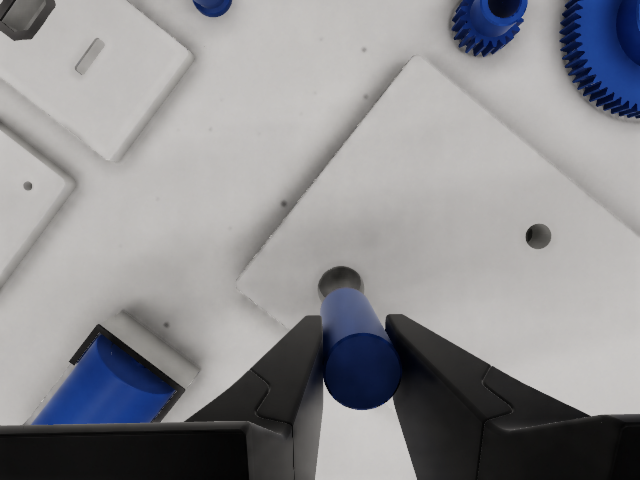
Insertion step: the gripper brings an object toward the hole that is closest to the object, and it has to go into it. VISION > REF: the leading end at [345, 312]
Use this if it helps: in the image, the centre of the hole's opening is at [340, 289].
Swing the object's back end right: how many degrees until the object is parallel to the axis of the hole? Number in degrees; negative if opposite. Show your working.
Leading end at [345, 312]
30 mm back along its center line: [354, 341]
If it were straight, that would be at [351, 342]
The difference has a component of 2.3 px right
At about 4.05 px/mm, that's 2.3 / 4.05 = 0.6 mm
Its back end leans asin(0.6 / 30) = 1° that way, so its leading end points left
Final answer: -1
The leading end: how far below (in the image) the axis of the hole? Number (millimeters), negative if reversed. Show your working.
Leading end at [345, 312], hole at [340, 289]
Gap along the axis ≈ 21.8 mm
Pushed straight in, it lands at [342, 297]
Its miss has a component of 8.2 px toward the bottom of the picture
Scale that way ≈ 2.71 px/mm
Offset = 8.2 / 2.71 = 3.0 mm
Final answer: 3.0
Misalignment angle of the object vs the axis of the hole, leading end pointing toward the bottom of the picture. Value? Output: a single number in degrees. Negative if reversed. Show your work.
Leading end at [345, 312]
30 mm back along its center line: [354, 341]
If it were straight, that would be at [351, 342]
The difference has a component of 1.2 px toward the top of the picture
At about 3.95 px/mm, that's 1.2 / 3.95 = 0.3 mm
Its back end leans asin(0.3 / 30) = 1° that way, so its leading end points toward the bottom of the picture
Final answer: 1
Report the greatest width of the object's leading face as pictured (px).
51 px
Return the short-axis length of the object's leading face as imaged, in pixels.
50 px
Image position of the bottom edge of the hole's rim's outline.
[340, 312]
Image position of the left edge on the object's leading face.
[319, 312]
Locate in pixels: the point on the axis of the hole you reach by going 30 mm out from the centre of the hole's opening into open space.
[345, 309]
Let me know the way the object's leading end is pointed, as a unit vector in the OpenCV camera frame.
[-0.01, -0.08, 1.00]
